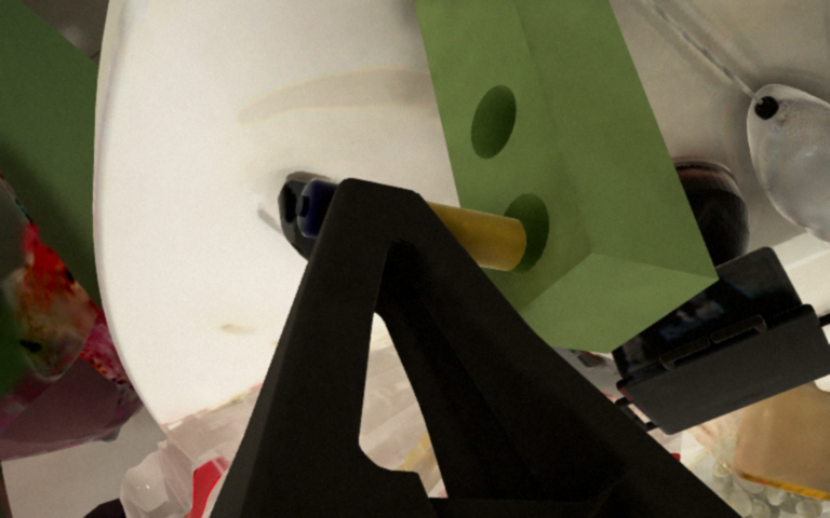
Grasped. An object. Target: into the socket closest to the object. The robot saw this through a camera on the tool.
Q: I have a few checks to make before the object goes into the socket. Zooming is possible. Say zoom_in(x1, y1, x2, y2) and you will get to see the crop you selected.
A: zoom_in(430, 140, 620, 330)
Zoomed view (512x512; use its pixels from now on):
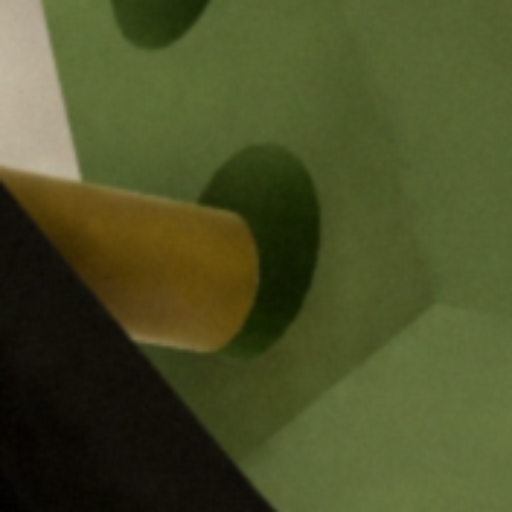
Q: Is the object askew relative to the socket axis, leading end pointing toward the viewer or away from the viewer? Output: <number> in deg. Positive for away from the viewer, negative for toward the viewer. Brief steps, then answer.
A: Leading end at (224, 283)
10 mm back along its center line: (99, 260)
If it were straight, that would be at (105, 259)
The difference has a component of 6.4 px away from the viewer
At about 8.24 px/mm, that's 6.4 / 8.24 = 0.8 mm
Its tail end leans asin(0.8 / 10) = 5° that way, so its leading end points toward the viewer
Final answer: -5
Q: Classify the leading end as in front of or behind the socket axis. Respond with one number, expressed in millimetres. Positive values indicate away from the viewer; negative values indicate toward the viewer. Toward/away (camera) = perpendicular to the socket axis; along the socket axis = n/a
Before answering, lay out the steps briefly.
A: Leading end at (224, 283), socket at (248, 251)
Gap along the axis ≈ 2.8 mm
Pushed straight in, it lands at (256, 289)
Its miss has a component of 16.6 px toward the viewer
Scale that way ≈ 8.68 px/mm
Offset = 16.6 / 8.68 = 1.9 mm
Final answer: -1.9
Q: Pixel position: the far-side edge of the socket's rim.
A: (185, 238)
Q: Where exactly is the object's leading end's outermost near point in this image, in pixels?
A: (262, 291)
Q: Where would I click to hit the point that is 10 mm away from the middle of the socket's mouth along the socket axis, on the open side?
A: (132, 226)
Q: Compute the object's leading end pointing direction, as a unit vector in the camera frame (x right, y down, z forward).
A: [0.89, 0.15, 0.43]
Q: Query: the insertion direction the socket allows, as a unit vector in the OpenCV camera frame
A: [0.85, 0.15, 0.50]
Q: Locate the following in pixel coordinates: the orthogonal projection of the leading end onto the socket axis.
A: (216, 244)
